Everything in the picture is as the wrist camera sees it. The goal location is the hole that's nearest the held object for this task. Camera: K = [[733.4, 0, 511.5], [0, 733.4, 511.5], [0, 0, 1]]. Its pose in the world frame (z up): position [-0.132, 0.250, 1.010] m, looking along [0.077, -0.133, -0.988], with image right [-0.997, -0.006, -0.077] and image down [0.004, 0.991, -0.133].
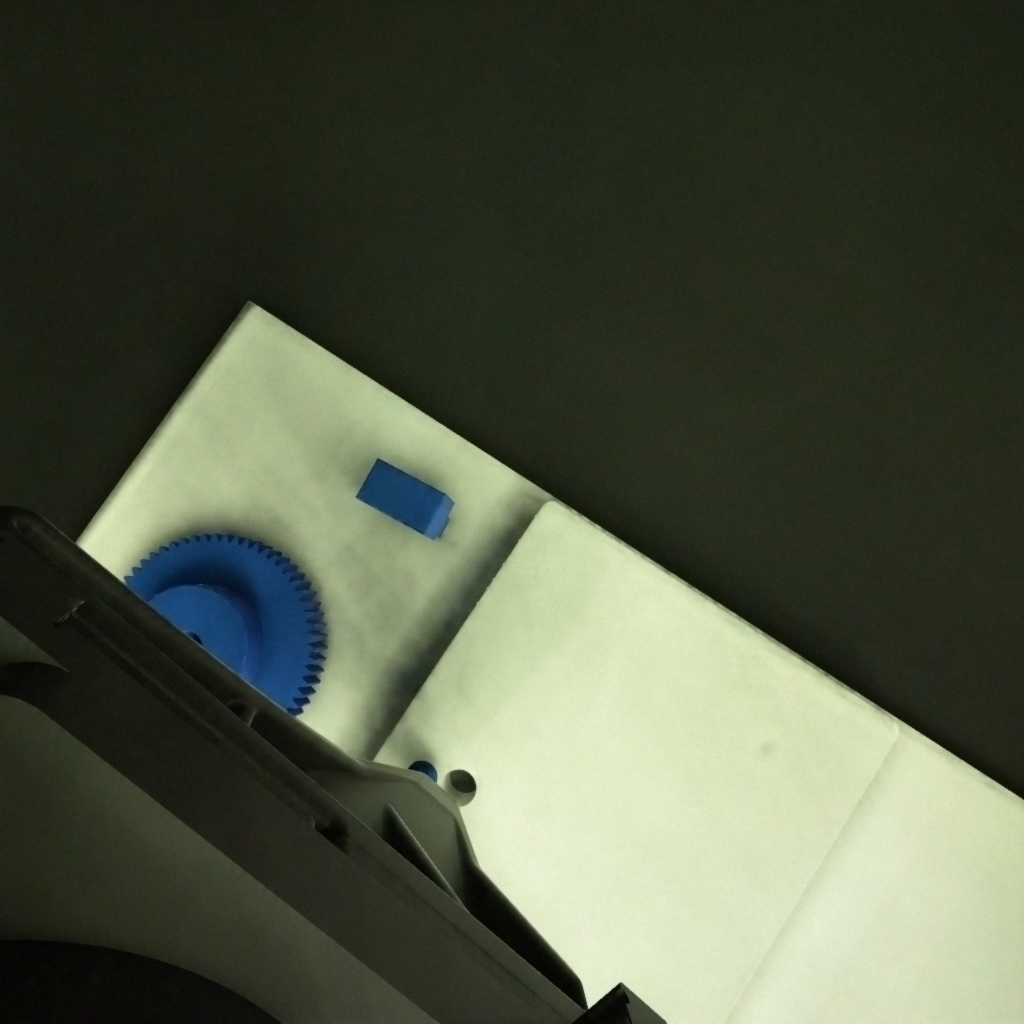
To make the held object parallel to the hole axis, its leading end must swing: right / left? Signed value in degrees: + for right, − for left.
-3
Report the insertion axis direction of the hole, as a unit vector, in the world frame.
[0.00, 0.00, -1.00]
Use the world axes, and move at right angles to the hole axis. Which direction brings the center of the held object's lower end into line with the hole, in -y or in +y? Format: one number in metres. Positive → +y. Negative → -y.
+0.0033
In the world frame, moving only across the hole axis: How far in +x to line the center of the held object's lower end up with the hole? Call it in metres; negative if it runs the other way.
-0.0090
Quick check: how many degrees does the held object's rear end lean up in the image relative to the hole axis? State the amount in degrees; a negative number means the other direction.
-7
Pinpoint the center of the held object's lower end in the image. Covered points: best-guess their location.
x=422, y=775
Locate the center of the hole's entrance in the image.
x=458, y=787
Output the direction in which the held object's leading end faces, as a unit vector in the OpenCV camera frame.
[0.13, 0.02, 0.99]
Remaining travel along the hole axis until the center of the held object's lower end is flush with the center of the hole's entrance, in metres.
0.0027 m
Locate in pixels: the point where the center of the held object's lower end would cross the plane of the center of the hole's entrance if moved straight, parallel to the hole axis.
x=424, y=773
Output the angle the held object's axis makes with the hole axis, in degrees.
7°
